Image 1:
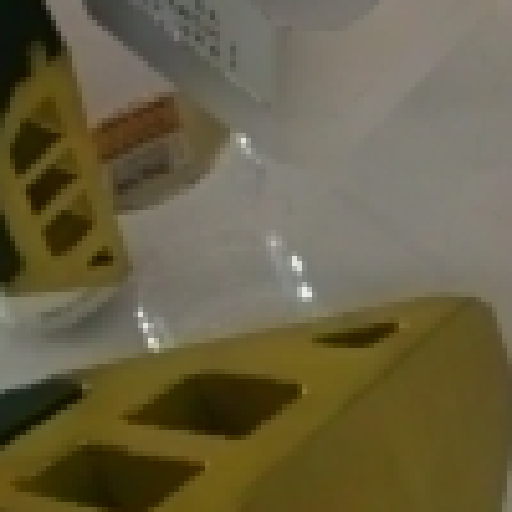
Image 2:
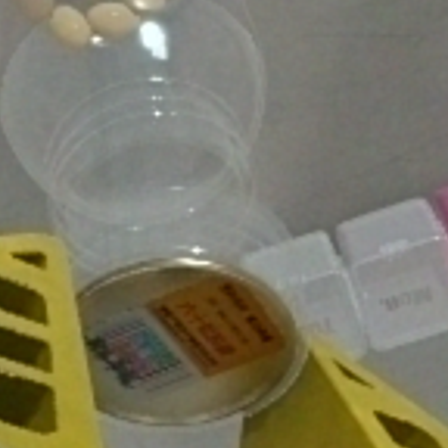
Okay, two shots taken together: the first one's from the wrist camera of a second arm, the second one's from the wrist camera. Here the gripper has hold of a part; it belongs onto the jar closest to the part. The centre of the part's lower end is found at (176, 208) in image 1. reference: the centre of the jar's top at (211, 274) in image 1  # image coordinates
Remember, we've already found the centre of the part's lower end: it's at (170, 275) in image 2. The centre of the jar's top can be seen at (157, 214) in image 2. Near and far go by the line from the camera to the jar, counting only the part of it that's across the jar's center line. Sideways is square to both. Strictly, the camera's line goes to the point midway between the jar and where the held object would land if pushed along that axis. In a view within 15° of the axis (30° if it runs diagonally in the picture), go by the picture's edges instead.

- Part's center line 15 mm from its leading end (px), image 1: (147, 146)
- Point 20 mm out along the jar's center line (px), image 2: (175, 303)
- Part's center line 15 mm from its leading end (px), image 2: (174, 351)
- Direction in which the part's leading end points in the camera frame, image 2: [-0.03, -0.64, 0.77]
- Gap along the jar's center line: 15.8 mm
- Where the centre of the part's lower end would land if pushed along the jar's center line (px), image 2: (156, 207)
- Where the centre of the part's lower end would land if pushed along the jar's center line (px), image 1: (204, 274)
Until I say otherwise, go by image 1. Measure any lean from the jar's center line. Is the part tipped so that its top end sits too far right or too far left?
left
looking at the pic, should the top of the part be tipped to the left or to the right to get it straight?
right
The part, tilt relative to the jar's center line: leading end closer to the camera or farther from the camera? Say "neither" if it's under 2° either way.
Farther
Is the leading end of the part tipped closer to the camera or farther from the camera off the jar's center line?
Farther
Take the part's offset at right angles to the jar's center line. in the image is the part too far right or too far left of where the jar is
too far left
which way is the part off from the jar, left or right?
left
